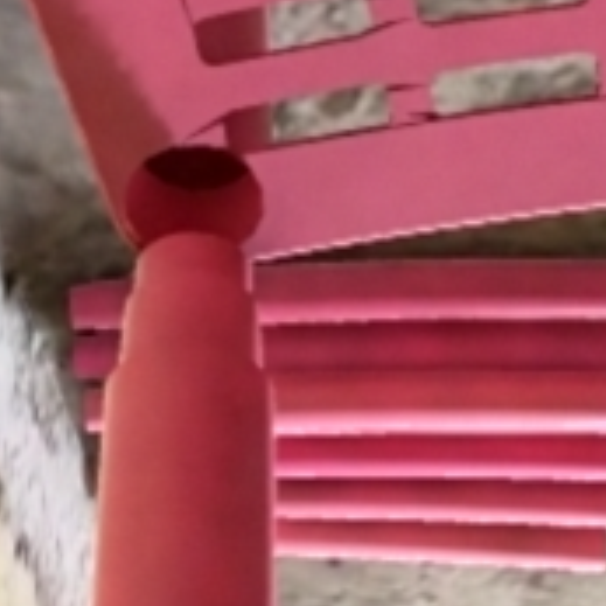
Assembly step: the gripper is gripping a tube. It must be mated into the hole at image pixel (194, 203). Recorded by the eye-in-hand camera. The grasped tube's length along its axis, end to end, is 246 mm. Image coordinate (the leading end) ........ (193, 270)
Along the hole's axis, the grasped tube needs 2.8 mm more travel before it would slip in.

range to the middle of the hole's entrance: 21.0 cm
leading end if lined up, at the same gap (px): (193, 212)
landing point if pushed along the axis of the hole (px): (194, 261)
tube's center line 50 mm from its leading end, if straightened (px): (182, 485)
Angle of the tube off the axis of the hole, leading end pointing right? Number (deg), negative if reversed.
-1
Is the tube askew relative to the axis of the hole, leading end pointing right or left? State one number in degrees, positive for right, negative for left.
-1
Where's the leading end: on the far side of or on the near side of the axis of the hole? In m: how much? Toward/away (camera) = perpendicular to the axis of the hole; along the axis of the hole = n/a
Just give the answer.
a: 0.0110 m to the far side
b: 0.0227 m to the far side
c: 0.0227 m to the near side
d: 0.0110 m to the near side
a
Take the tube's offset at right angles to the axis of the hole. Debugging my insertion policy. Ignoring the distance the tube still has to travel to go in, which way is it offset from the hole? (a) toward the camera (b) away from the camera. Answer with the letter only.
b
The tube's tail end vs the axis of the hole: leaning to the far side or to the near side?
far side
